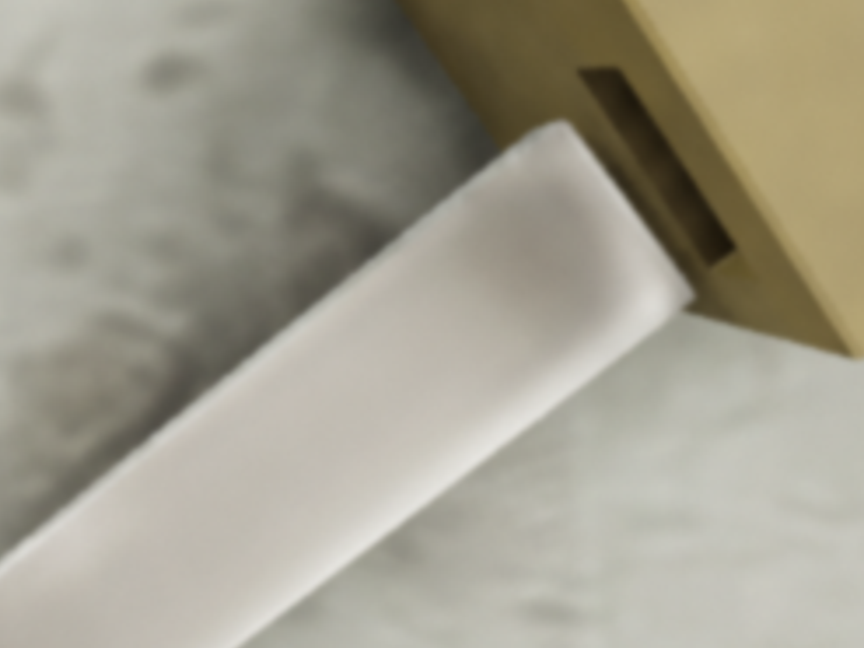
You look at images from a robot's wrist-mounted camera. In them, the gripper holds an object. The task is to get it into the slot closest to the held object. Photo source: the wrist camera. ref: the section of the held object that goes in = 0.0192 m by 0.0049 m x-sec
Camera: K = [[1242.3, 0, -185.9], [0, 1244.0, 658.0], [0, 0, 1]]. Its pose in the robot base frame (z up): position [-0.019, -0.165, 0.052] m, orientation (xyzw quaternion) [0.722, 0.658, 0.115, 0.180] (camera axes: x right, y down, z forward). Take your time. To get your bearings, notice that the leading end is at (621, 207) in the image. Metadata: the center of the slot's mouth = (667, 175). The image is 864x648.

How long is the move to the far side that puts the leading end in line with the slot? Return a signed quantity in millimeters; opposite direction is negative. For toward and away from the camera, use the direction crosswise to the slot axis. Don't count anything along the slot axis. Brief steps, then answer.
Leading end at (621, 207), slot at (667, 175)
Gap along the axis ≈ 1.3 mm
Pushed straight in, it lands at (635, 196)
Its miss has a component of 37.8 px to the far side
Scale that way ≈ 4.75 px/mm
Offset = 37.8 / 4.75 = 8.0 mm
Final answer: -8.0

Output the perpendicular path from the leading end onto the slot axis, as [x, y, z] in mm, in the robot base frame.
[-2.3, -1.7, 7.4]

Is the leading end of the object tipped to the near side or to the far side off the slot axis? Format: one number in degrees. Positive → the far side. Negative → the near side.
3

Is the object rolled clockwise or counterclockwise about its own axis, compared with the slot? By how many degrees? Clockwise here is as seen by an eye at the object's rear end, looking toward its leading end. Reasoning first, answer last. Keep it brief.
Across its leading end, its midline runs from (554, 118) to (687, 295)
Matched to the slot, that would run from (562, 117) to (677, 294)
So it's rolled about 8° counterclockwise
Final answer: Counterclockwise, 8°

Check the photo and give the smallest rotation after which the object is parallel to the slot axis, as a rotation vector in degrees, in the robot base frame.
[2, 2, 1]
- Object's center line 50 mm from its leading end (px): (139, 586)
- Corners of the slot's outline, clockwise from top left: (575, 68), (618, 66), (760, 282), (711, 271)
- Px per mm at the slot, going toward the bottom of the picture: 13.1
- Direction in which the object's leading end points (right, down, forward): [0.73, -0.62, -0.28]
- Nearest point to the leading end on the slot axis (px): (651, 187)
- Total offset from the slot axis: 8.0 mm
